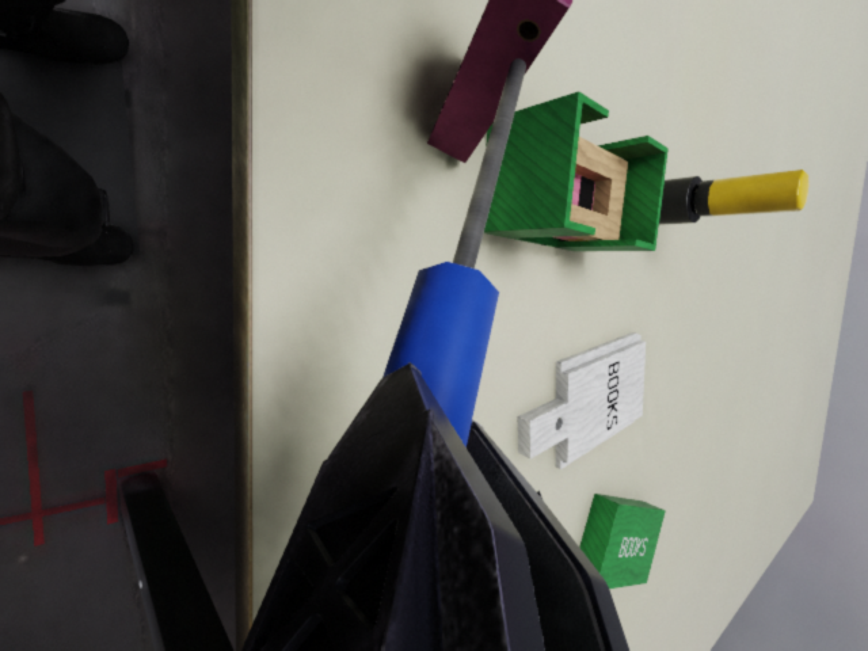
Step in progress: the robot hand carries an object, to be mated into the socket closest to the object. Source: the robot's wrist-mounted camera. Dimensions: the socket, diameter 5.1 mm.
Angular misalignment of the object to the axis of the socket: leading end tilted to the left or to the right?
Left
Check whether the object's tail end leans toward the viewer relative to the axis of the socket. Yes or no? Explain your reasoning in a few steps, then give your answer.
If it were straight, the object would be seen about 48° from end-on
It's seen about 28° from end-on
Its tail end leans 48 - 28 = 20° toward the viewer, so its leading end points away from the viewer
Answer: Yes
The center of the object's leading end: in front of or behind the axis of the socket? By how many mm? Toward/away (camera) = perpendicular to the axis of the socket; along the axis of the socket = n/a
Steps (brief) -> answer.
Leading end at x=519, y=63, socket at x=528, y=30
Gap along the axis ≈ 1.5 mm
Pushed straight in, it lands at x=520, y=59
Its miss has a component of 28.8 px away from the viewer
Scale that way ≈ 3.13 px/mm
Offset = 28.8 / 3.13 = 9.2 mm
Answer: Behind, 9.2 mm
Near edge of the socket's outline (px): x=531, y=22
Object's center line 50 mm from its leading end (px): x=484, y=187
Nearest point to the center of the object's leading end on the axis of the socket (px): x=526, y=35
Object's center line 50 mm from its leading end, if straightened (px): x=453, y=223
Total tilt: 21 deg
